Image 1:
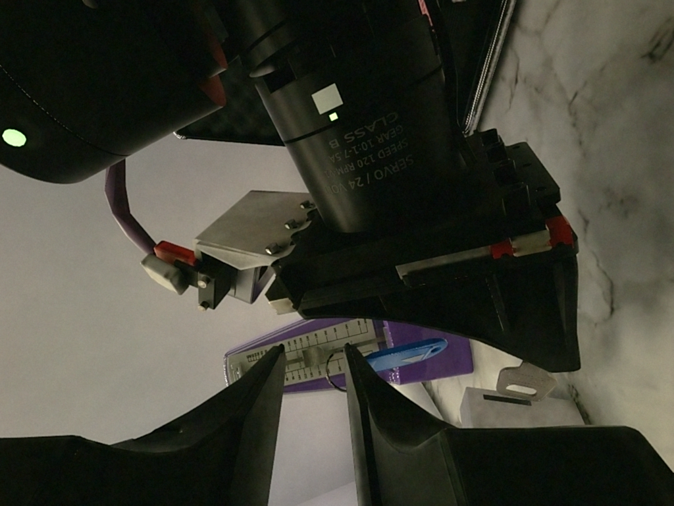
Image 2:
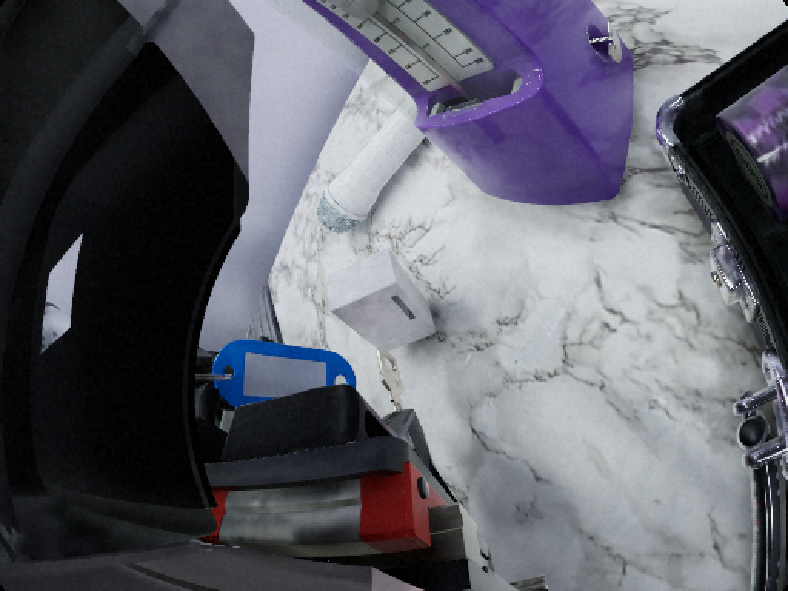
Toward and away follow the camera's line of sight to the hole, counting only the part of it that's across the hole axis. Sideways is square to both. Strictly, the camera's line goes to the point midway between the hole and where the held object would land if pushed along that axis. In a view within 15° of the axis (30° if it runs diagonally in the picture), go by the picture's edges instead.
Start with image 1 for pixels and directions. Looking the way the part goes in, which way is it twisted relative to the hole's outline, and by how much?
Clockwise, 3°
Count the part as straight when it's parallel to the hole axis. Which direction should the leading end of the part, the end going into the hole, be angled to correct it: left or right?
right
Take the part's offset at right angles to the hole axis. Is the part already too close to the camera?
Yes
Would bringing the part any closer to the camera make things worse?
Yes
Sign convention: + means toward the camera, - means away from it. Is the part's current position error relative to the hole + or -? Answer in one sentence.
The error is +.
